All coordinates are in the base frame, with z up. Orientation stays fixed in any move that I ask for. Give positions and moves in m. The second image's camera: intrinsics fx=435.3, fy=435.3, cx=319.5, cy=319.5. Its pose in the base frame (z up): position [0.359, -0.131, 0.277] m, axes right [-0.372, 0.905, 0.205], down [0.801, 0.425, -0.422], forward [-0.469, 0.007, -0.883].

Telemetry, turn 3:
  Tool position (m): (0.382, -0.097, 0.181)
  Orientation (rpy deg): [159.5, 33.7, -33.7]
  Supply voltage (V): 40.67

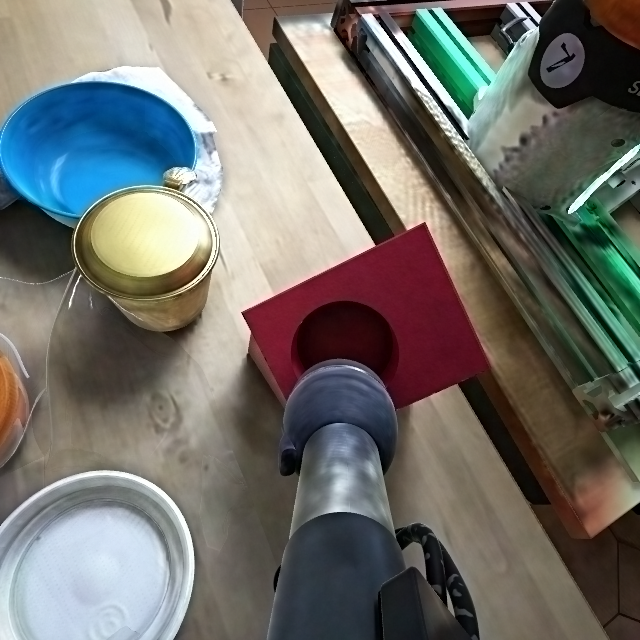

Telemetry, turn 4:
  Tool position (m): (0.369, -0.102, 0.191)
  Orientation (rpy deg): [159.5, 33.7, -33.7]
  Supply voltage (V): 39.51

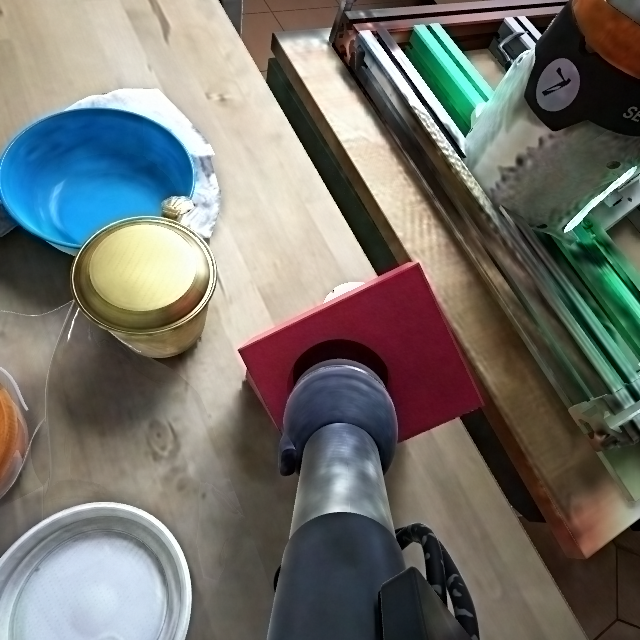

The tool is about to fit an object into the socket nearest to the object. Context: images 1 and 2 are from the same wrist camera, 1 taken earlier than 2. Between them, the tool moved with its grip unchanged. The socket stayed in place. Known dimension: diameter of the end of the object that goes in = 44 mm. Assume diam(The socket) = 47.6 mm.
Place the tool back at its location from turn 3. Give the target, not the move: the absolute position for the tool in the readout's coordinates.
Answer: (0.382, -0.097, 0.181)
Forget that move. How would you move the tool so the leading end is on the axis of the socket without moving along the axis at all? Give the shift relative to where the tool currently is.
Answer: (-0.003, -0.002, 0.002)
